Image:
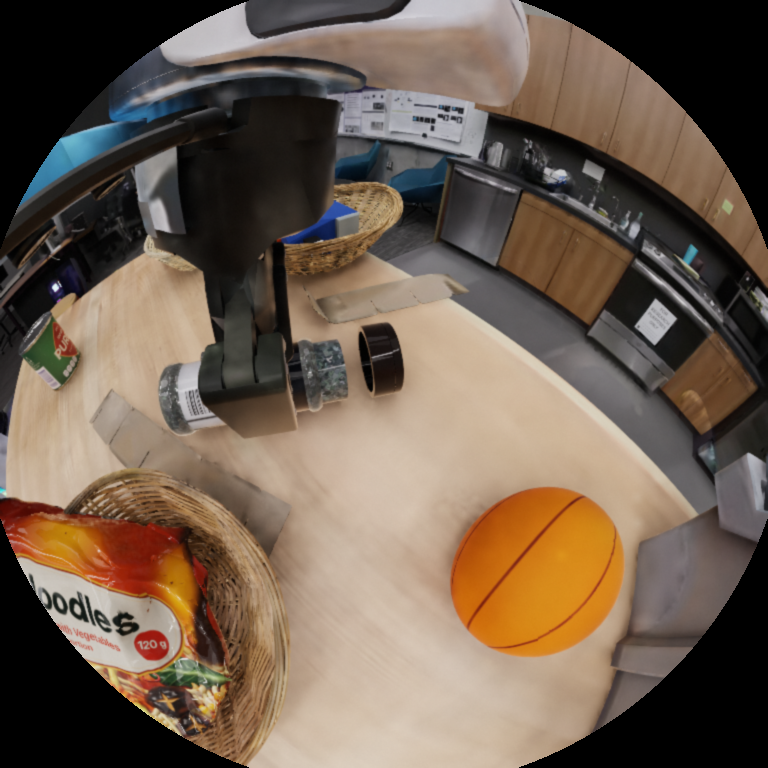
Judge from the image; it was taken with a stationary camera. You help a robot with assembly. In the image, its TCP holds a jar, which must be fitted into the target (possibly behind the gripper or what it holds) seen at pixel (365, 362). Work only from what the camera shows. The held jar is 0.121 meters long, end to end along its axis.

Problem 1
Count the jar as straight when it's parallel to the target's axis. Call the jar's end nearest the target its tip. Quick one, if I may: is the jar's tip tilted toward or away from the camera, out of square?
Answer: Away
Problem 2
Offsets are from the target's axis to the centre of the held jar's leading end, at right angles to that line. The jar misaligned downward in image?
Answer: Yes
